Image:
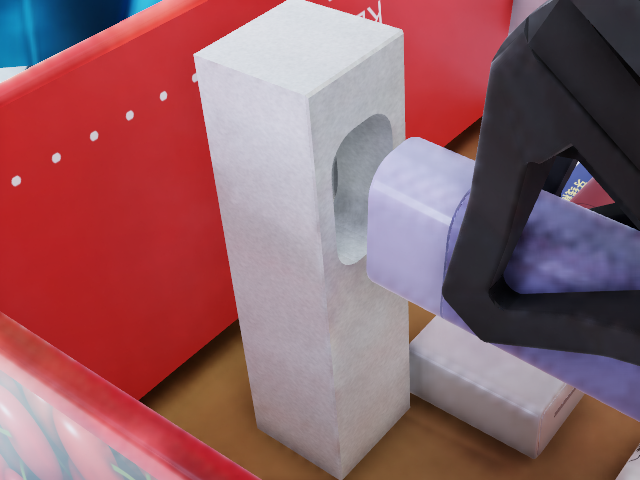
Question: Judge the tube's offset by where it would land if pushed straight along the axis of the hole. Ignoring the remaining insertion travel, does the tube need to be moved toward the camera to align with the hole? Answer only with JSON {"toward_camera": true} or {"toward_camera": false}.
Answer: {"toward_camera": false}
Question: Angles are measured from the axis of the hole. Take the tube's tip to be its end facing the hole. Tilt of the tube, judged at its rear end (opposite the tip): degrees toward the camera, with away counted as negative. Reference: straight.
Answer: -4°
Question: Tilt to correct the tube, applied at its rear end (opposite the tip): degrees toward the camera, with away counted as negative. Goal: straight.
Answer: 4°
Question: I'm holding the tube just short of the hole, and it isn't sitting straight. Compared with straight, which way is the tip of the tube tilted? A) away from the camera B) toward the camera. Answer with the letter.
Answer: B
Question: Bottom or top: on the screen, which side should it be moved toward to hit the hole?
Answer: top
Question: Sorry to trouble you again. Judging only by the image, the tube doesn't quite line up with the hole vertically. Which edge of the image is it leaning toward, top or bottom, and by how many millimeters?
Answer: Bottom, 1 mm
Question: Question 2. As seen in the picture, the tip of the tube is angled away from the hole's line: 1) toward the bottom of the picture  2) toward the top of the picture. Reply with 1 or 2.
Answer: 2
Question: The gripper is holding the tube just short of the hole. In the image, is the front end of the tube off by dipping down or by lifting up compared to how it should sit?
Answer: up
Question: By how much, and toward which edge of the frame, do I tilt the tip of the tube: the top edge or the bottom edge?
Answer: 2° toward the bottom edge
